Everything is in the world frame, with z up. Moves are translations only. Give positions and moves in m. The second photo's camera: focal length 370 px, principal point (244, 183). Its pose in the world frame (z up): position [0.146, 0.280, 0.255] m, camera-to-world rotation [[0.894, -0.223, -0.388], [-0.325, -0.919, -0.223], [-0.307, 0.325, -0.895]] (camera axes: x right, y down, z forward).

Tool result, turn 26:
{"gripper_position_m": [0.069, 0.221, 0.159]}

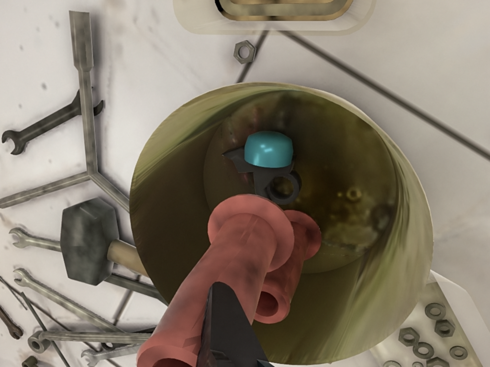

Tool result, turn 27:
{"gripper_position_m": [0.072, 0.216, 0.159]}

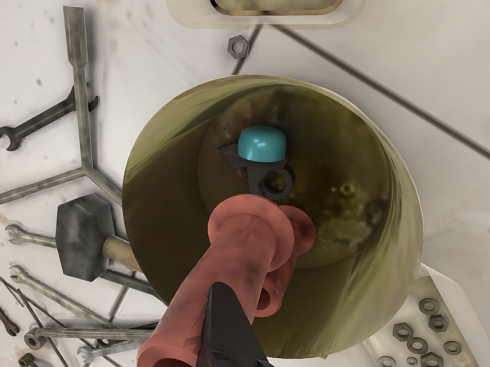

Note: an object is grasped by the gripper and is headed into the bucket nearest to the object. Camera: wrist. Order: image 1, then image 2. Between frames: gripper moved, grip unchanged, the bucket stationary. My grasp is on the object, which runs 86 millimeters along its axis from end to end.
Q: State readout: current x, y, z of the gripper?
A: [0.072, 0.216, 0.159]
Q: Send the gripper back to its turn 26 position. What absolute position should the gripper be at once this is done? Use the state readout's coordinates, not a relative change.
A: [0.069, 0.221, 0.159]
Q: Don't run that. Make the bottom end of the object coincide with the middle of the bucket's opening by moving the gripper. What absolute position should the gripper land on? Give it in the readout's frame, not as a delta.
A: [0.067, 0.210, 0.145]
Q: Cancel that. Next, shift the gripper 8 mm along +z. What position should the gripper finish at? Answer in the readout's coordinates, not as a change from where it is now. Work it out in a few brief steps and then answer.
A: Now at [0.072, 0.216, 0.159]
Move by [0.000, 0.000, 0.008]
x: 0.072 + 0.000 = 0.072
y: 0.216 + 0.000 = 0.216
z: 0.159 + 0.008 = 0.167
Answer: [0.072, 0.216, 0.167]
